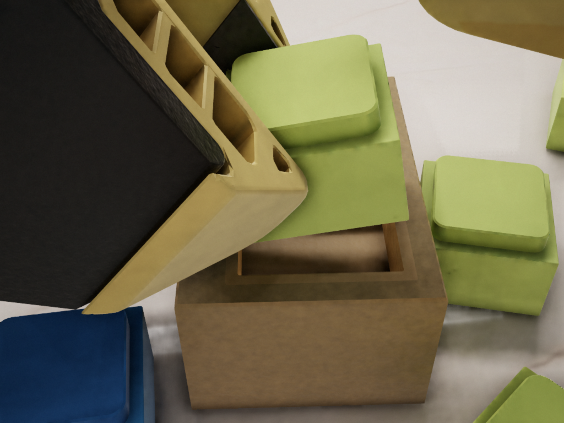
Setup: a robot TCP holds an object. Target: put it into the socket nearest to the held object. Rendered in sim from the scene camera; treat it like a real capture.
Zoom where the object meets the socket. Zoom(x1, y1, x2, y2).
zoom(200, 40, 500, 340)
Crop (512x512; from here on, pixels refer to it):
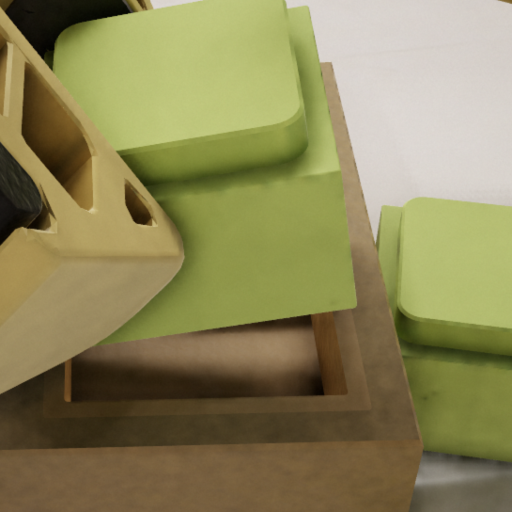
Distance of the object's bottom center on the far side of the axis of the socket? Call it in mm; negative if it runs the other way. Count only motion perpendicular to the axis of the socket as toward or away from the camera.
1.8
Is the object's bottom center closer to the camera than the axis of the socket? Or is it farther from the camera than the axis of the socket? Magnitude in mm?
1.8 mm farther
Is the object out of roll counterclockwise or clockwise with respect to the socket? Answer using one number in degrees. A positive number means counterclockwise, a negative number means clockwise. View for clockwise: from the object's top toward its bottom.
-1
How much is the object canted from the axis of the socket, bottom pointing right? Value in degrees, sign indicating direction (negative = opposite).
11
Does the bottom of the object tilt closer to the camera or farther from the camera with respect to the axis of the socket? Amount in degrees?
0°
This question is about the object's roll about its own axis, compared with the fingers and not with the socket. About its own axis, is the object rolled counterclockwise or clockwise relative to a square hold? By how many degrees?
1° clockwise
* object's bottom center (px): (206, 235)
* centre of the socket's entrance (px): (198, 298)
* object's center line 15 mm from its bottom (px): (184, 135)
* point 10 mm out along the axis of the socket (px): (200, 237)
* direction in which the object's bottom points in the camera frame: [0.20, 0.71, 0.67]
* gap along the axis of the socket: 8.8 mm
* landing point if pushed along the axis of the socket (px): (204, 288)
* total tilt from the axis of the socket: 11°
